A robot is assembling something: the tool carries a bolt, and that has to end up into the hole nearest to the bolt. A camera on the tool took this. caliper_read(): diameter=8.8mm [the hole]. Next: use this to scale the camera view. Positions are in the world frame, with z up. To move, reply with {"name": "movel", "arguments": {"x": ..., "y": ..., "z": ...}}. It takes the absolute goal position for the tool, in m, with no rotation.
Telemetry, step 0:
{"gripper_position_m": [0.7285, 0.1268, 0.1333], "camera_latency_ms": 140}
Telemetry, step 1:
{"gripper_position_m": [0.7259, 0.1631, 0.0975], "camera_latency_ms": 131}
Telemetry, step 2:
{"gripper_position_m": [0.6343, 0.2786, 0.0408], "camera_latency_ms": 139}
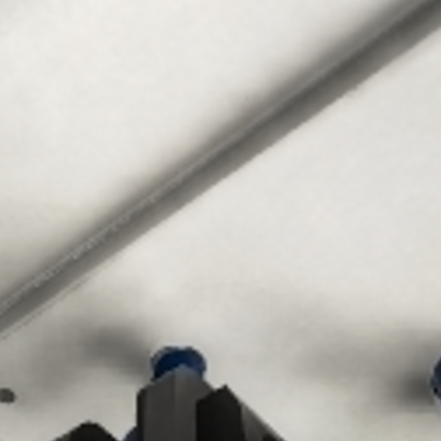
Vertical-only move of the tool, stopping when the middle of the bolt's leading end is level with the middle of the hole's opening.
{"name": "movel", "arguments": {"x": 0.6343, "y": 0.2786, "z": 0.0399}}
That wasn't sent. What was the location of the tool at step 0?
[0.7285, 0.1268, 0.1333]
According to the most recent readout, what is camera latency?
139 ms
